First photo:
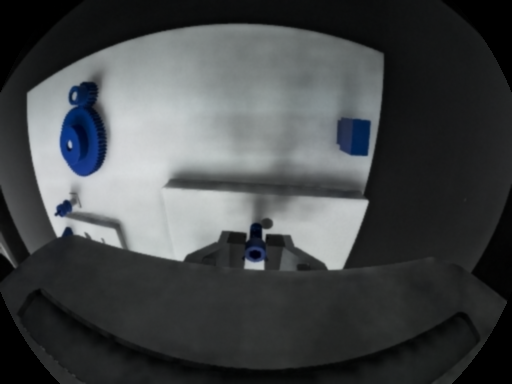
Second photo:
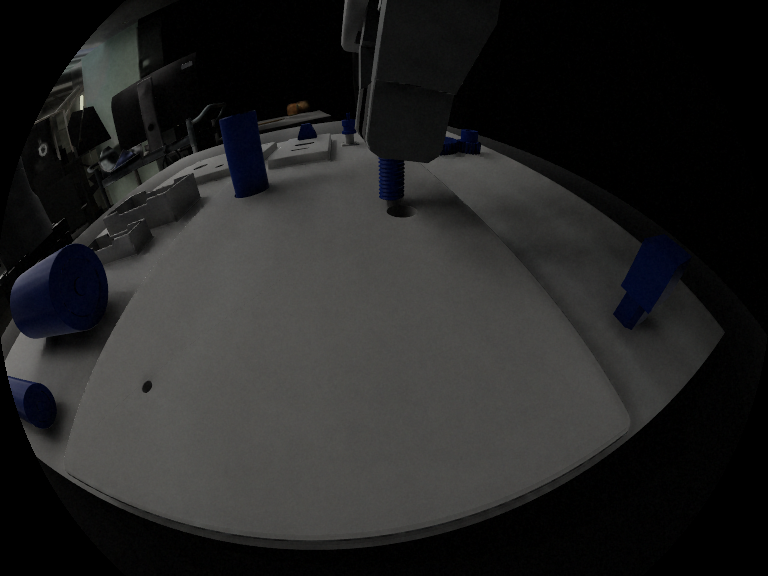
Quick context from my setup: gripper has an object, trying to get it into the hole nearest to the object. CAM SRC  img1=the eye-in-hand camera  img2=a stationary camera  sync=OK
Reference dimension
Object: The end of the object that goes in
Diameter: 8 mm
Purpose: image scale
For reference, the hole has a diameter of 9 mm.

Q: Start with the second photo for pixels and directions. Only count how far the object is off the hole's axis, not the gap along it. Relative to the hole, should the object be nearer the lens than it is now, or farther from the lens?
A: Nearer

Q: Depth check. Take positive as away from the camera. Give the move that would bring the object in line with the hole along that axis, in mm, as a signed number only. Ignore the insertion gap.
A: -6.7

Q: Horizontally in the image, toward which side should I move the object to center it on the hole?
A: The right.

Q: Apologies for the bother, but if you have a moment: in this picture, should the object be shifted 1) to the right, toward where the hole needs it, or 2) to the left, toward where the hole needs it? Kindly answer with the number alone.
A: 1
